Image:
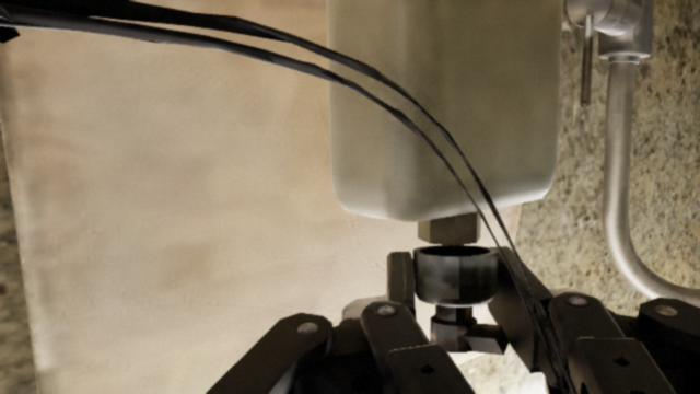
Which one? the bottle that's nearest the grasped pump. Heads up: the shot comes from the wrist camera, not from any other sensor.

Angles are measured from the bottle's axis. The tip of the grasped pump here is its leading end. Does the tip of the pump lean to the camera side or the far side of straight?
It leans to the far side, by 5°.

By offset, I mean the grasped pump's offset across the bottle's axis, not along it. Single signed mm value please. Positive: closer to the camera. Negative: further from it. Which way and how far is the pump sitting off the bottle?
5.5

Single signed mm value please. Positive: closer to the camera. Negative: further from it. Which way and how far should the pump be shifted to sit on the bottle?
-5.5

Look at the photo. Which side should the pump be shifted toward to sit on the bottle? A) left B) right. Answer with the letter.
A

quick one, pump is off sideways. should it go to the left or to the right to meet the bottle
to the left

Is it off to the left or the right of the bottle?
right
